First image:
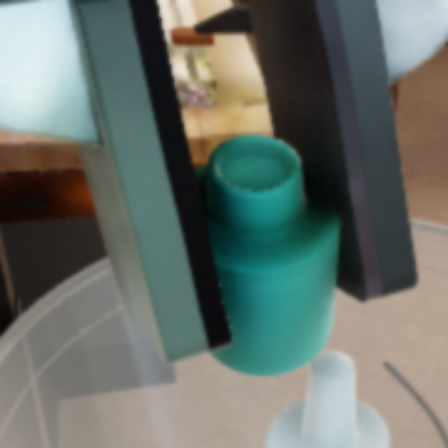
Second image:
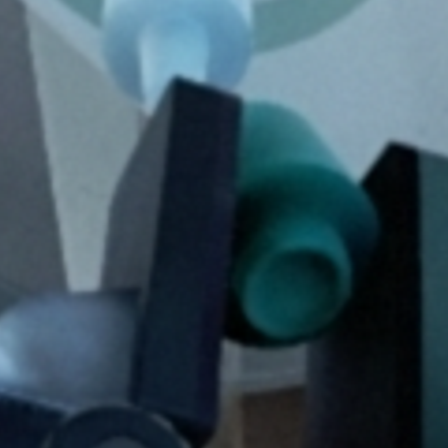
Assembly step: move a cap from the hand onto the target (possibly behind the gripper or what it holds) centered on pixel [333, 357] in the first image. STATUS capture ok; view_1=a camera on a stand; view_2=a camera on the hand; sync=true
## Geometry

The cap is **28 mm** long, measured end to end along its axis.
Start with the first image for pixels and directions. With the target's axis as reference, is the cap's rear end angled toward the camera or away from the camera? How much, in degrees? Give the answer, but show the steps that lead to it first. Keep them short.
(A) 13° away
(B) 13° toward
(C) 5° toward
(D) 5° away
If it were straight, the cap would be seen about 52° from end-on
It's seen about 39° from end-on
Its rear end leans 52 - 39 = 13° toward the camera, so its leading end points away from the camera
So: B
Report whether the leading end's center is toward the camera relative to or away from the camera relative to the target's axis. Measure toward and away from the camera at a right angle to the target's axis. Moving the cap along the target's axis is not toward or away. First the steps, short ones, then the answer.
The first image: leading end at (266, 321), target at (333, 357)
The second image: leading end at (243, 179), target at (171, 106)
Let g be the gap along the axis, d the offset away from the first image's camera, and s the offset to the right in the first image
s ≈ -8.9 mm
In the first image it looks 4.3 mm out along the axis: 0.76 g + 0.65 d + 0.03 s = 4.3
In the second image it looks 8.3 mm across the axis (right is positive): -0.63 d - 0.78 s = 8.3
Solving: g = 7.9 mm, d = -2.2 mm
So: toward
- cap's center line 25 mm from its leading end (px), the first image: (256, 180)
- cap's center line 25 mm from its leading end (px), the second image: (292, 278)
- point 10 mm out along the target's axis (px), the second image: (167, 150)
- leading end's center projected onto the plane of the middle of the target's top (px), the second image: (244, 143)
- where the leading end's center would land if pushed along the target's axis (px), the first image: (265, 367)
